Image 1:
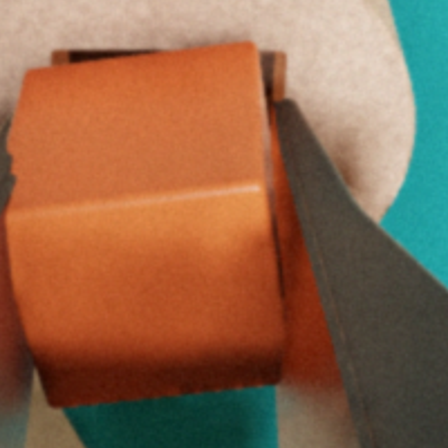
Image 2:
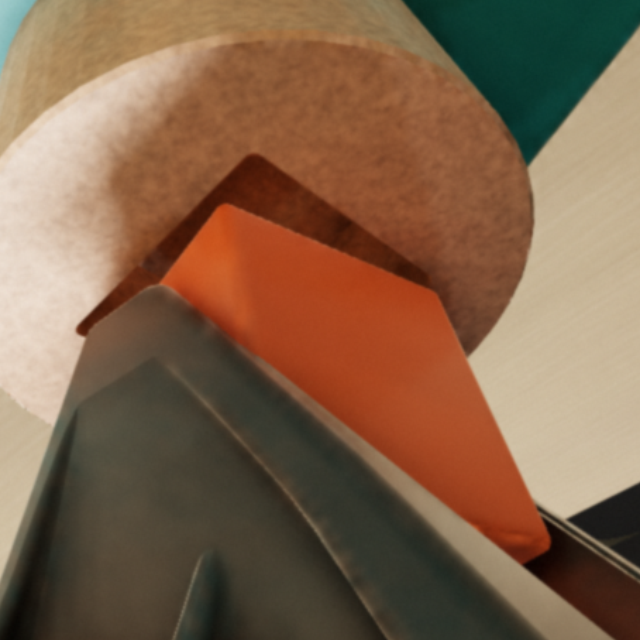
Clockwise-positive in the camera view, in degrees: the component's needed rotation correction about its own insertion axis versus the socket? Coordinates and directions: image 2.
9°
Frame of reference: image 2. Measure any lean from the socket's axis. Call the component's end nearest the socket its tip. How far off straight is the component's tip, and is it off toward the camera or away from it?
2°, toward the camera
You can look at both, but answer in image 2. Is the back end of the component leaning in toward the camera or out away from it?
away
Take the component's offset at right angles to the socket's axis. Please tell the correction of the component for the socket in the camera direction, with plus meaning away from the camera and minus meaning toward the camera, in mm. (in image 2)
-2.0 mm
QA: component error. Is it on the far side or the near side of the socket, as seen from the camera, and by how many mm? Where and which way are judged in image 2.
Far side, 2.0 mm
